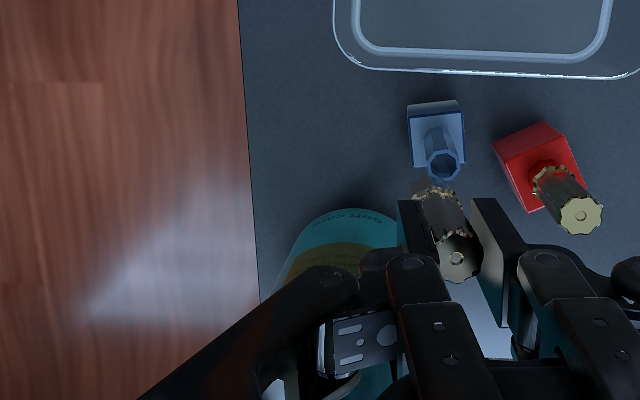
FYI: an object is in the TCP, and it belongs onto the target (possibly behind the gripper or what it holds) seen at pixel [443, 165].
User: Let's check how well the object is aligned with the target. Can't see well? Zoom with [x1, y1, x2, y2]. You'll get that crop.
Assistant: [350, 140, 510, 300]
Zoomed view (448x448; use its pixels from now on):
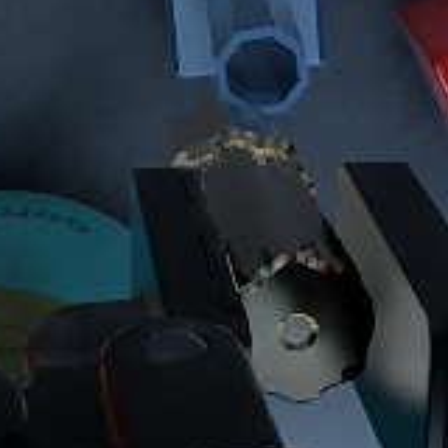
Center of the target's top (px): [261, 72]
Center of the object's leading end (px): [217, 159]
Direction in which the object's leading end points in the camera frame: [0.03, -0.32, 0.95]
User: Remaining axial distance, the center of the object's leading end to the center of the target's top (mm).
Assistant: Can't tell exactly when looking along the axis: probably 7 to 31 mm. A side view would help.
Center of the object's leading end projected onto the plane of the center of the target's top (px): [212, 114]
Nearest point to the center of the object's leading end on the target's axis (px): [271, 113]
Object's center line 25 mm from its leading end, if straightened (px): [225, 223]
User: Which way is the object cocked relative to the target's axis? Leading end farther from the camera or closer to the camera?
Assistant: Closer
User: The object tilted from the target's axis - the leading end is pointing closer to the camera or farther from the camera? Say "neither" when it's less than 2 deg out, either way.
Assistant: Closer
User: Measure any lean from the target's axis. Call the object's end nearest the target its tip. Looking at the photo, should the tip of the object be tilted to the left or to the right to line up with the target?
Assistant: To the right.
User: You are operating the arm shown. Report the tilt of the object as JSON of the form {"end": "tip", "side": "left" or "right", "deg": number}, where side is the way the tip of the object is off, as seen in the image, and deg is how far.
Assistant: {"end": "tip", "side": "left", "deg": 6}
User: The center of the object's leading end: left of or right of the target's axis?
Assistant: Left
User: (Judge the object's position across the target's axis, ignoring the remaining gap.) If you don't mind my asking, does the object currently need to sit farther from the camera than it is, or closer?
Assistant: closer
